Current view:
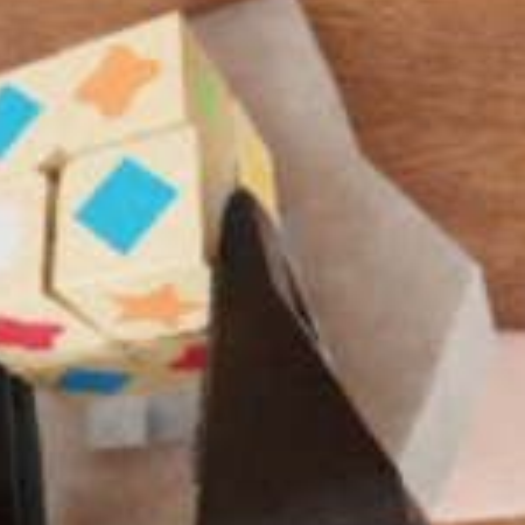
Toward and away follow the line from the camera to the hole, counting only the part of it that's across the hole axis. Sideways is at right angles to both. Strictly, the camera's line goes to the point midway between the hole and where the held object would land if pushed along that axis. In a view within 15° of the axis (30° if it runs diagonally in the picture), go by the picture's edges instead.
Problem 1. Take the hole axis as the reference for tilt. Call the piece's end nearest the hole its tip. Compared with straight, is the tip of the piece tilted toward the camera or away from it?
The tip is tilted 4° away from the camera.
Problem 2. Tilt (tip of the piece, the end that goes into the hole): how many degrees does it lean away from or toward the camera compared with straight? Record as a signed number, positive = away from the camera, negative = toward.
4°
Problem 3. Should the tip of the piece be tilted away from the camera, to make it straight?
No
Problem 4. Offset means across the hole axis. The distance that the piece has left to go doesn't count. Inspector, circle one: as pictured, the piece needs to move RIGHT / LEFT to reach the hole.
Left
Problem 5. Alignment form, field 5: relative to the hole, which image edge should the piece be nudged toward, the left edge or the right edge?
Left edge
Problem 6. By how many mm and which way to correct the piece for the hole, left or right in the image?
4 mm left
